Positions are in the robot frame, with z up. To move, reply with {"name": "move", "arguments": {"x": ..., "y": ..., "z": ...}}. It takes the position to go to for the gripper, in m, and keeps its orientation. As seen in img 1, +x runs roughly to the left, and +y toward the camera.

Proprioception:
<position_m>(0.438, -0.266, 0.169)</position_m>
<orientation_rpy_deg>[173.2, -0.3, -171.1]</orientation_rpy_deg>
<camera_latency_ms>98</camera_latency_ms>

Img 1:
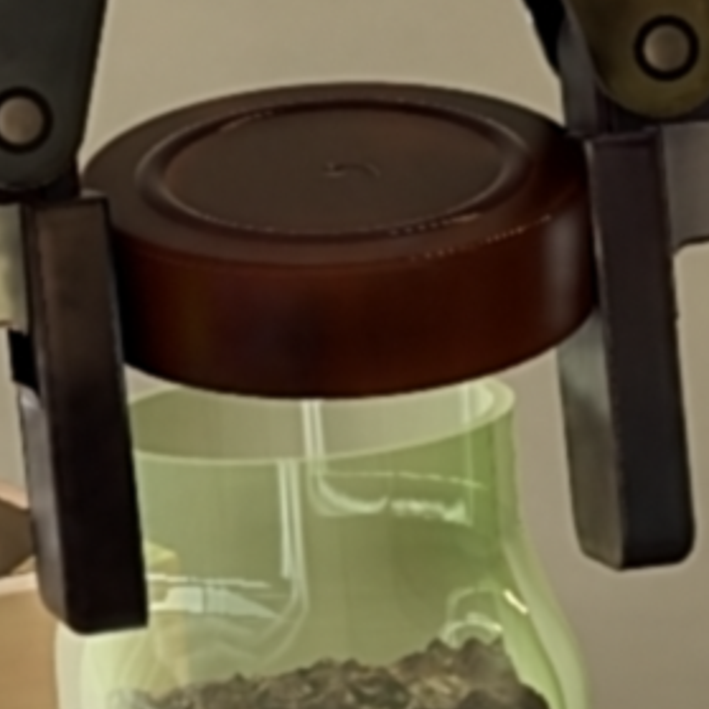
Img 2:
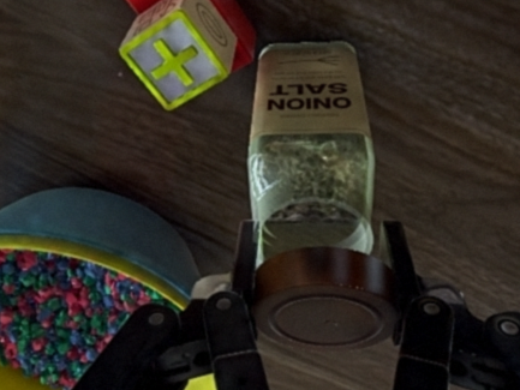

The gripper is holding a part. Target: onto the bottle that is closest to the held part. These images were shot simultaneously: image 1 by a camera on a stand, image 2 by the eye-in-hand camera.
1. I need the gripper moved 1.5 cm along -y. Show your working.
Now at (0.438, -0.266, 0.169)
Move by (0.000, -0.015, 0.000)
x: 0.438 + 0.000 = 0.438
y: -0.266 - 0.015 = -0.281
z: 0.169 + 0.000 = 0.169
Answer: {"name": "move", "arguments": {"x": 0.438, "y": -0.281, "z": 0.169}}

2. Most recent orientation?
[173.2, -0.3, -171.1]

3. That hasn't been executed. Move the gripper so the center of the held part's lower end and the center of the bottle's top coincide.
{"name": "move", "arguments": {"x": 0.443, "y": -0.273, "z": 0.158}}
